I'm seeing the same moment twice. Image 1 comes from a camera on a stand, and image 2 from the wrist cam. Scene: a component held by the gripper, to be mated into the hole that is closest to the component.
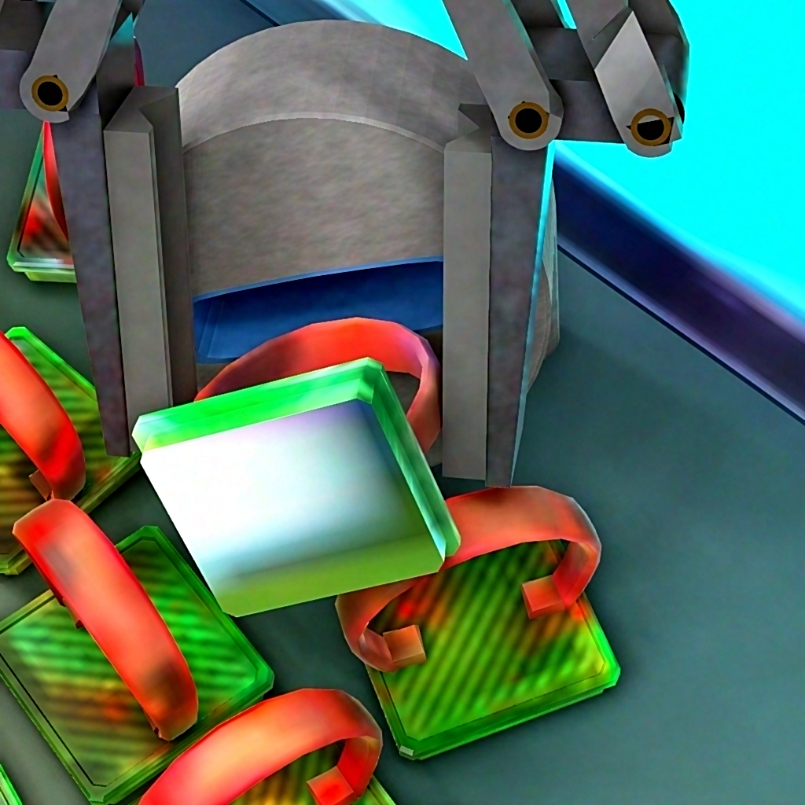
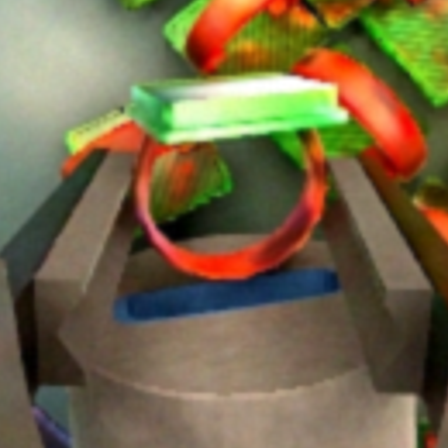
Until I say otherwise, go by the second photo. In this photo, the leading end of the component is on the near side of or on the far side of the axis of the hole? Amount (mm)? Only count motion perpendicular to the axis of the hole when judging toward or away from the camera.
6.3 mm to the far side
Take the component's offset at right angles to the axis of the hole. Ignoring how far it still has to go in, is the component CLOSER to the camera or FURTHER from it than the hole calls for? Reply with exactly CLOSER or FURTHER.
FURTHER
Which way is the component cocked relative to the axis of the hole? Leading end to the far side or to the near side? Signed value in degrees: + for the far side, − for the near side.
+1
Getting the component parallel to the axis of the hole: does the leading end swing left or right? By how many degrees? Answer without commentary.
0°
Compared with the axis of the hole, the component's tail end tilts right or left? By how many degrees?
0°
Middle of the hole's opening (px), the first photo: (325, 310)
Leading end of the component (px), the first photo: (325, 346)
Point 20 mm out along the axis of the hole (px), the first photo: (313, 376)
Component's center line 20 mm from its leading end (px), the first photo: (313, 411)
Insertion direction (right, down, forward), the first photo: [0.08, -0.61, 0.79]
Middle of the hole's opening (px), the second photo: (237, 292)
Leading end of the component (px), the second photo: (236, 272)
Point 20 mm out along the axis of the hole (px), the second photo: (233, 212)
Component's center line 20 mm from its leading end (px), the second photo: (232, 196)
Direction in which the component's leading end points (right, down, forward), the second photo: [0.05, 0.99, 0.12]
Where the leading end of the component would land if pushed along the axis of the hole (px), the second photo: (236, 281)
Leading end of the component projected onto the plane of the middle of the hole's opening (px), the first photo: (327, 338)
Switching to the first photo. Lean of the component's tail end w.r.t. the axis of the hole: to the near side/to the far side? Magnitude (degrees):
1° to the near side
